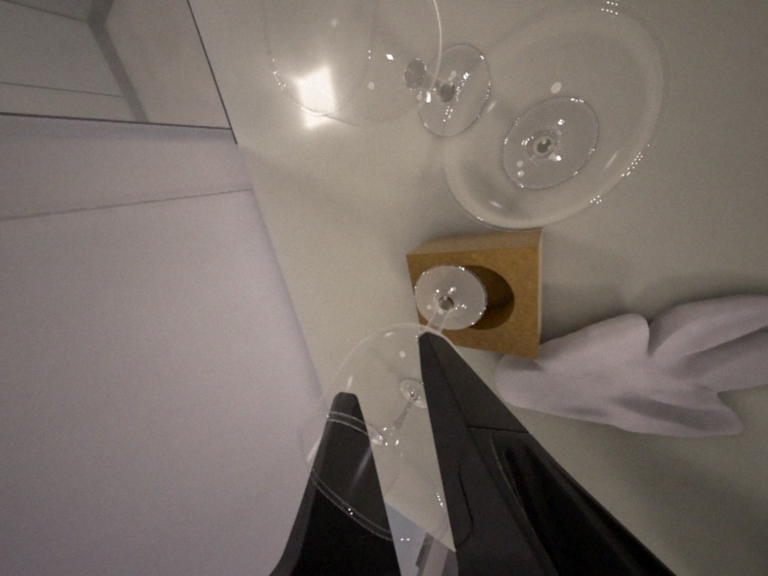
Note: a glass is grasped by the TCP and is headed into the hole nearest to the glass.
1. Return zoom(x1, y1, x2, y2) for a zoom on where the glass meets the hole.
zoom(240, 170, 570, 500)
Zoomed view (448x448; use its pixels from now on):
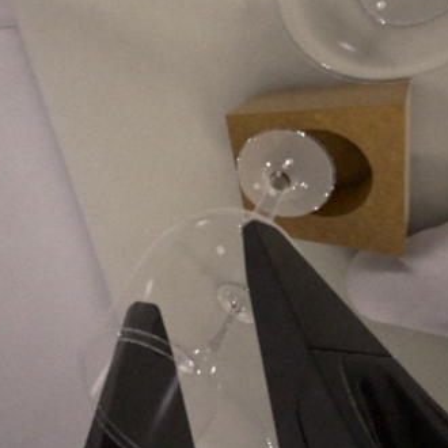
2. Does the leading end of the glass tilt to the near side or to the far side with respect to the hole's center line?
far side
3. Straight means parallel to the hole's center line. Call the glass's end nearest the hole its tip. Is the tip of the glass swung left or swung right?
It's swung left.
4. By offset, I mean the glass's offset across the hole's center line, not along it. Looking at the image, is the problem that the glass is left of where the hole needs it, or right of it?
It's left of it.
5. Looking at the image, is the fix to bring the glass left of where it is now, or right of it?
The fix is to bring it right.
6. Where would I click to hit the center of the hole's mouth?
(317, 175)
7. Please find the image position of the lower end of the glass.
(283, 173)
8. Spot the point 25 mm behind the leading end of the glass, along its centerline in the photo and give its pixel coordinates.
(274, 192)
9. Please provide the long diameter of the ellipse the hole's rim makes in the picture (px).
105
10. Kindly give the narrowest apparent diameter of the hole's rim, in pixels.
85
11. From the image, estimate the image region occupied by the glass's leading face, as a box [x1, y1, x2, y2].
[237, 126, 335, 214]
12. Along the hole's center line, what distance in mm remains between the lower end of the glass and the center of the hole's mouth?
10.7 mm
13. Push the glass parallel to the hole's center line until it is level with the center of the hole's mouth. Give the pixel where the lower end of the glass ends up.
(289, 165)
